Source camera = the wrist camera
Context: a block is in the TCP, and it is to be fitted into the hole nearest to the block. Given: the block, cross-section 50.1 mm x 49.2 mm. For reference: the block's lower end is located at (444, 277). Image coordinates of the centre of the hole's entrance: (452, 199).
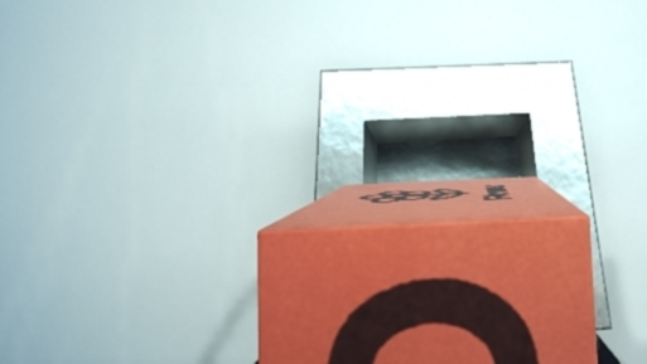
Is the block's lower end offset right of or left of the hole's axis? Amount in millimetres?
1.7 mm left
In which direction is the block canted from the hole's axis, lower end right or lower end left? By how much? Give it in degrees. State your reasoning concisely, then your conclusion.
Lower end at (444, 277)
30 mm back along its center line: (438, 329)
If it were straight, that would be at (444, 283)
The difference has a component of 5.2 px left
At about 5.17 px/mm, that's 5.2 / 5.17 = 1.0 mm
Its rear end leans asin(1.0 / 30) = 2° that way, so its lower end points right
So: 2 degrees right
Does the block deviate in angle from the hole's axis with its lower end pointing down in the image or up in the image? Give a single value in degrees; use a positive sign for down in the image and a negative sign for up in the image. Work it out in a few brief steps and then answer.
Lower end at (444, 277)
30 mm back along its center line: (438, 329)
If it were straight, that would be at (444, 283)
The difference has a component of 46.5 px down in the image
At about 5.66 px/mm, that's 46.5 / 5.66 = 8.2 mm
Its rear end leans asin(8.2 / 30) = 16° that way, so its lower end points up in the image
So: -16
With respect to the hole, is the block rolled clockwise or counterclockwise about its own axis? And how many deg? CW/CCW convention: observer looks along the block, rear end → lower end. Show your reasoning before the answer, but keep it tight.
Across its lower end, its midline runs from (346, 282) to (541, 272)
Matched to the hole, that would run from (346, 283) to (541, 270)
So it's rolled about 1° clockwise
So: 1 degree clockwise
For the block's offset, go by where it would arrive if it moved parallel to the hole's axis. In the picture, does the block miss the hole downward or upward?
It misses downward in the picture.
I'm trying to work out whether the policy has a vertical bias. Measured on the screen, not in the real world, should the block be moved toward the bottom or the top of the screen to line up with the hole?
Top
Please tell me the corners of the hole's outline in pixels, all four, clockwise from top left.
(363, 120), (530, 112), (549, 285), (361, 301)
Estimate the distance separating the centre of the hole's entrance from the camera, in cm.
14.1 cm
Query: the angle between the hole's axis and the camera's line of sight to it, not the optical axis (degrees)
7
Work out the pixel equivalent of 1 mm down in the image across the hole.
3.4
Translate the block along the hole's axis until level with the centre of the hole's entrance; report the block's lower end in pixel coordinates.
(444, 275)
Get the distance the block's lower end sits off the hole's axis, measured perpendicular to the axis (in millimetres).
21.1
